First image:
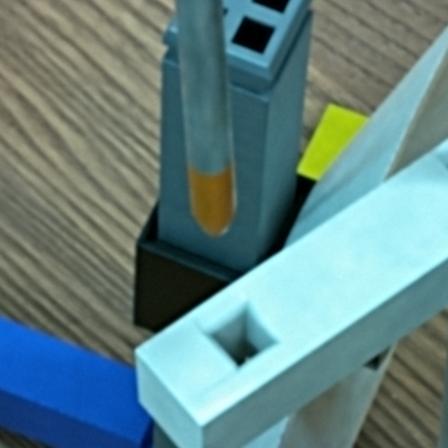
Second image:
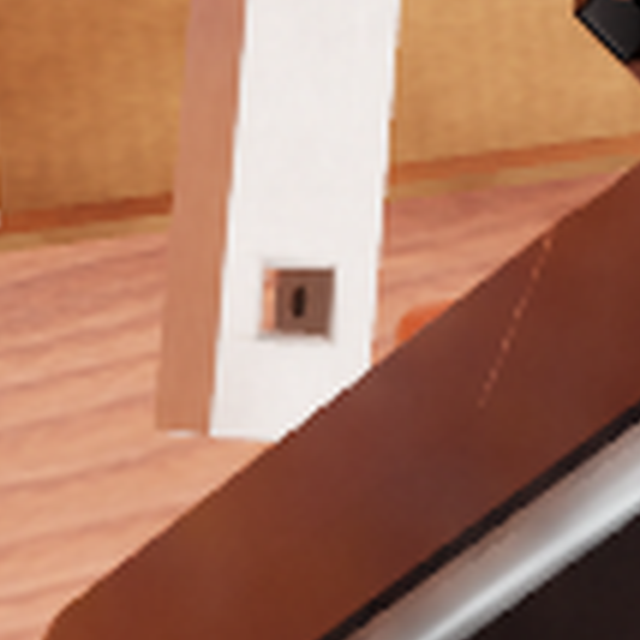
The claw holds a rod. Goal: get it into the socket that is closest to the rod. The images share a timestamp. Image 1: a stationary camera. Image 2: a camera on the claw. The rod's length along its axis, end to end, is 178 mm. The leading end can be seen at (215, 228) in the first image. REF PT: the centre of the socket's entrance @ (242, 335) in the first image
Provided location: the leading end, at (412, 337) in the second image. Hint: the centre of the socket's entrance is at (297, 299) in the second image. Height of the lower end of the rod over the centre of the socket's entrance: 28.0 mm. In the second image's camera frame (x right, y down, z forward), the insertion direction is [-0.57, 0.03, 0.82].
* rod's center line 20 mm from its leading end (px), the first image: (207, 125)
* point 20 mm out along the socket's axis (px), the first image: (242, 260)
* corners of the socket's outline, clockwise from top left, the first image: (207, 332), (246, 305), (277, 339), (238, 367)
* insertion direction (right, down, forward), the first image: [0.00, 0.45, 0.89]
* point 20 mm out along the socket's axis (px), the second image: (395, 304)
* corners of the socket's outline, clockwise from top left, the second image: (265, 260), (334, 265), (329, 339), (259, 334)
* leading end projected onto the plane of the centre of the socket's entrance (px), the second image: (273, 328)
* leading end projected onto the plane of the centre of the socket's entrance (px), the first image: (217, 336)
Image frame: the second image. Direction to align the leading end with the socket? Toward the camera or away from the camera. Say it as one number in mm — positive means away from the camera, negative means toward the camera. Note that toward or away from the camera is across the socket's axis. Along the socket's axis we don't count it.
2.0
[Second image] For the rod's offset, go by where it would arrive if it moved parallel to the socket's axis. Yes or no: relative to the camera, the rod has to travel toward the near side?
No
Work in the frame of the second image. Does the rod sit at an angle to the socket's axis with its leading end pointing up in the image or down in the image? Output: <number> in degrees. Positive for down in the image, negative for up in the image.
2.8
